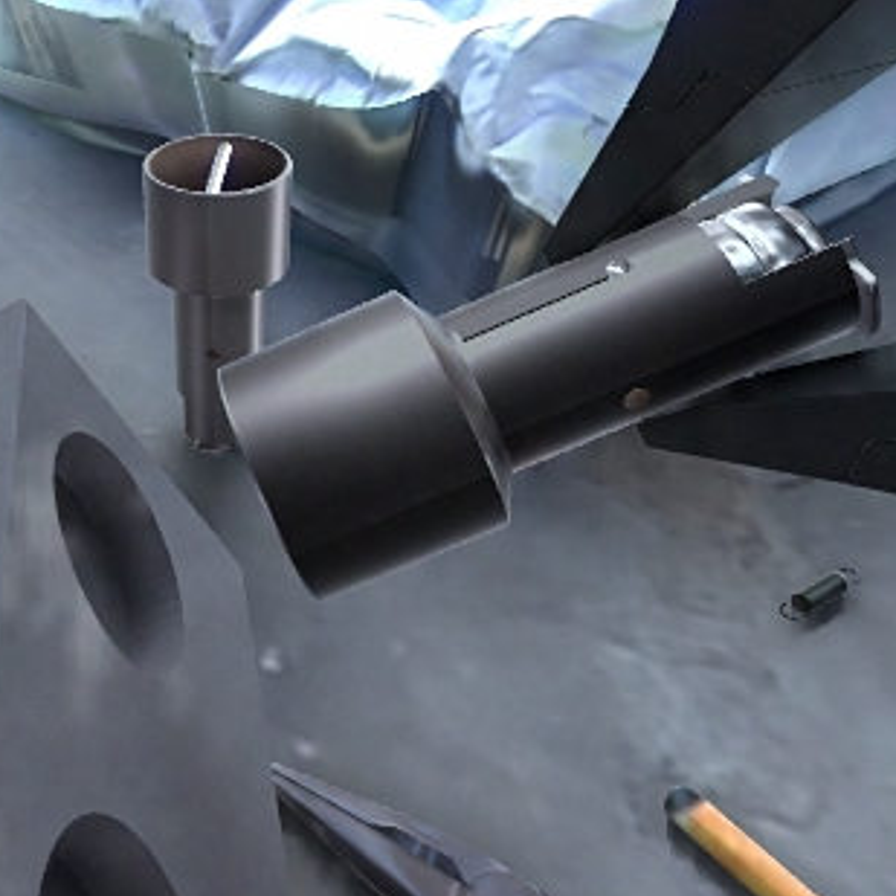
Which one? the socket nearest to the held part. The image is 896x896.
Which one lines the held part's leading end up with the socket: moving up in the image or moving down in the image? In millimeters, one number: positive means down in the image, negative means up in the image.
+0.4

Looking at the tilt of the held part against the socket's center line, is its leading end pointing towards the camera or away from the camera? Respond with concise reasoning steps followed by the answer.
If it were straight, the held part would be seen about 77° from end-on
It's seen about 84° from end-on
Its tail end leans 84 - 77 = 7° away from the camera, so its leading end points towards the camera
=> Towards

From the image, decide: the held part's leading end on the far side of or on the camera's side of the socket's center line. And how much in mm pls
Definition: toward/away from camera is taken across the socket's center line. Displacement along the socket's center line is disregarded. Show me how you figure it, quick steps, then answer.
Leading end at (267, 482), socket at (122, 549)
Gap along the axis ≈ 25.4 mm
Pushed straight in, it lands at (129, 542)
Its miss has a component of 9.2 px away from the camera
Scale that way ≈ 2.27 px/mm
Offset = 9.2 / 2.27 = 4.1 mm
=> 4.1 mm to the far side
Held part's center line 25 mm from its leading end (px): (414, 419)
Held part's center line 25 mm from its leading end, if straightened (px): (413, 418)
